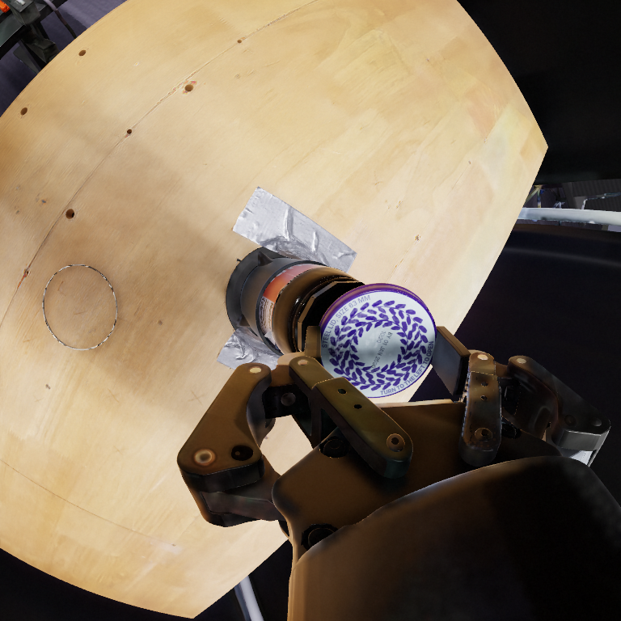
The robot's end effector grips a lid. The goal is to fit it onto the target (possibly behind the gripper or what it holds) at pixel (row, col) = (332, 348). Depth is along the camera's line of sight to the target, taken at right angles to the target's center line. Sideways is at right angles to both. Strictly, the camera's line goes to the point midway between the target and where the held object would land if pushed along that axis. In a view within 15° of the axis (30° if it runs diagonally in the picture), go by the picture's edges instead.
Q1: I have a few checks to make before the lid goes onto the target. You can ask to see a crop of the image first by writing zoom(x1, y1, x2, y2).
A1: zoom(280, 260, 500, 480)
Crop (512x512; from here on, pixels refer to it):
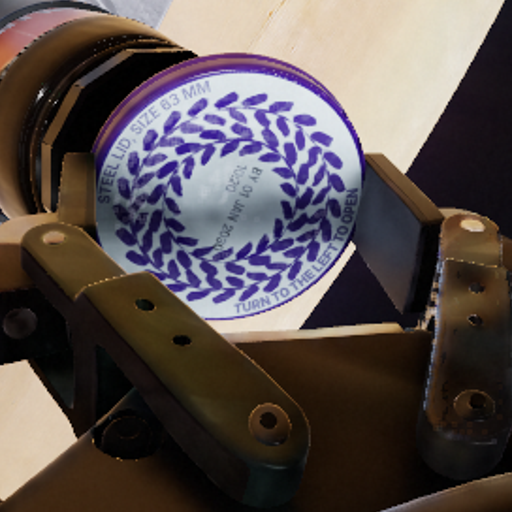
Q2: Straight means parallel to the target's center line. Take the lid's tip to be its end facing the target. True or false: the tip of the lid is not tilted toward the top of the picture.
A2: False
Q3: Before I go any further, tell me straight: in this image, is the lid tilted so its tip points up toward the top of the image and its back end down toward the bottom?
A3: Yes
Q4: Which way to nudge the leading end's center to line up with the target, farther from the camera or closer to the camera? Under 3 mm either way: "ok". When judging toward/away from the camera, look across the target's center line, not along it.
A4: closer
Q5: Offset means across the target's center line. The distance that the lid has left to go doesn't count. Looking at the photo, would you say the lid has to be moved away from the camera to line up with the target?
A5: No
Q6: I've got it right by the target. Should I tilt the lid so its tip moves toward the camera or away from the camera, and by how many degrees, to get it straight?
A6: Tip toward the camera, 17°
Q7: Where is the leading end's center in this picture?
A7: [226, 189]
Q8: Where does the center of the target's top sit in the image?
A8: [159, 167]
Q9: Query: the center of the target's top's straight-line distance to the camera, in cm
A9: 17.9 cm
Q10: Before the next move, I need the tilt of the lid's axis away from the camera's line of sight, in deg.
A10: 28
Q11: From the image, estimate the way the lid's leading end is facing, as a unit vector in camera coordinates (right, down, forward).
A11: [0.02, -0.35, 0.94]
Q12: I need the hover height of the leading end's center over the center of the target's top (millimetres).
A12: 16.5
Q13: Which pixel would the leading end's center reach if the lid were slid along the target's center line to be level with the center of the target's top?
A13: [189, 171]
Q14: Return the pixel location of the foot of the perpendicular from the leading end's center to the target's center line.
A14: [194, 185]
